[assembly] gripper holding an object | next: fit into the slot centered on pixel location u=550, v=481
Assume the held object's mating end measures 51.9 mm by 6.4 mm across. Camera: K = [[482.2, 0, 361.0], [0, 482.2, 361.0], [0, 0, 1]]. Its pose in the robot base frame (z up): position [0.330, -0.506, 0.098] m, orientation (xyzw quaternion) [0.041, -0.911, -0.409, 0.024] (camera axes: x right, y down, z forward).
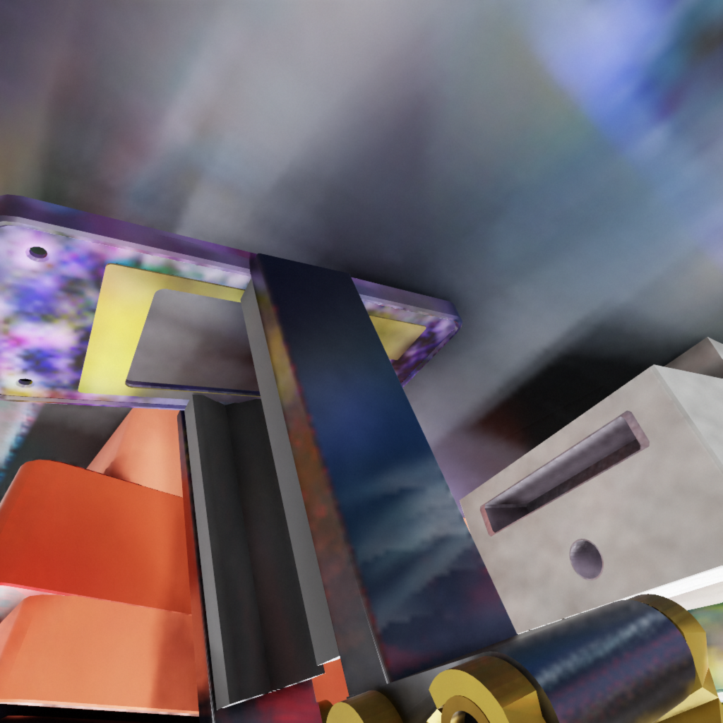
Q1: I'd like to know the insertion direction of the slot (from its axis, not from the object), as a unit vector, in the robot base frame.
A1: [-0.91, 0.35, -0.21]
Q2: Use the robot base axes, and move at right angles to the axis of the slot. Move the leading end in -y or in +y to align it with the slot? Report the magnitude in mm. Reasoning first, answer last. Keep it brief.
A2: Move down in the image ≈ 28.9 mm, along [0.04, 0.59, 0.81]
Move away from the camera ≈ -28.9 mm, along [0.41, 0.73, -0.55]
y: 28.9 × 0.59 + -28.9 × 0.73 = -4.0 mm
Answer: -y, 4.0 mm
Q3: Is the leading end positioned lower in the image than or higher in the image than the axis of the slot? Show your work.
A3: Leading end at (412, 368), slot at (550, 481)
Gap along the axis ≈ 28.3 mm
Pushed straight in, it lands at (482, 378)
Its miss has a component of 96.3 px up in the image
Scale that way ≈ 3.34 px/mm
Offset = 96.3 / 3.34 = 28.8 mm
Answer: higher
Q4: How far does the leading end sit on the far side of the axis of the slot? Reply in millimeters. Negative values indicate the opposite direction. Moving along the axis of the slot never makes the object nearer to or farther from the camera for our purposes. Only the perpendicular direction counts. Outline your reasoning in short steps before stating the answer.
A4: Leading end at (412, 368), slot at (550, 481)
Gap along the axis ≈ 28.3 mm
Pushed straight in, it lands at (482, 378)
Its miss has a component of 72.5 px away from the camera
Scale that way ≈ 2.51 px/mm
Offset = 72.5 / 2.51 = 28.9 mm
Answer: 28.9
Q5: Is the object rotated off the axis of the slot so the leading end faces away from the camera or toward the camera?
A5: away
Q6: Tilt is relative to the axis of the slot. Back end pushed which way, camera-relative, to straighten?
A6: Away from the camera.
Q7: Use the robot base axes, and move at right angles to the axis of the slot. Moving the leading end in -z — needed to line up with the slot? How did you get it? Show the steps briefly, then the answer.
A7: Move down in the image ≈ 28.9 mm, along [0.04, 0.59, 0.81]
Move away from the camera ≈ -28.9 mm, along [0.41, 0.73, -0.55]
z: 28.9 × 0.81 + -28.9 × -0.55 = 39.3 mm
Answer: no
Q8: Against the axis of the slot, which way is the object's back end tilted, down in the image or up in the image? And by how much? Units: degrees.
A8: down, 1°
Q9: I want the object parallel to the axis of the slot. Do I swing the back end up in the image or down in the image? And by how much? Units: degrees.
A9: up, 1°
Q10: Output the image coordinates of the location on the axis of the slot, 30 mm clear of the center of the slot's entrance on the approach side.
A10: (465, 480)
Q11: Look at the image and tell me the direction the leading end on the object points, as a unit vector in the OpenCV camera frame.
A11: [0.83, 0.11, 0.55]
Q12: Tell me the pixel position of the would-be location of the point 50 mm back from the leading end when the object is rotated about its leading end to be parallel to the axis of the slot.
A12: (250, 344)
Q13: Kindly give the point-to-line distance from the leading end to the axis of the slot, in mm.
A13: 40.8 mm
